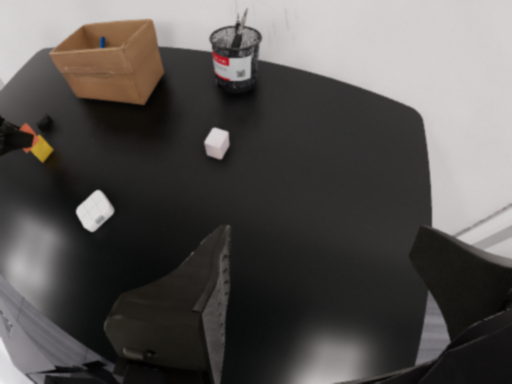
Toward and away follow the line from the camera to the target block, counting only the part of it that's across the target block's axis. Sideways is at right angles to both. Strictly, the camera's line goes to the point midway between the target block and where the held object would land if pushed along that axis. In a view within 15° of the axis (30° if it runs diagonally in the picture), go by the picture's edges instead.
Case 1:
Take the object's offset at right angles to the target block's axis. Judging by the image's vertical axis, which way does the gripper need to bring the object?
Up

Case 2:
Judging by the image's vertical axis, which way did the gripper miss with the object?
Down

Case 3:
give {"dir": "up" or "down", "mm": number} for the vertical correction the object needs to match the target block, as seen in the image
{"dir": "up", "mm": 8}
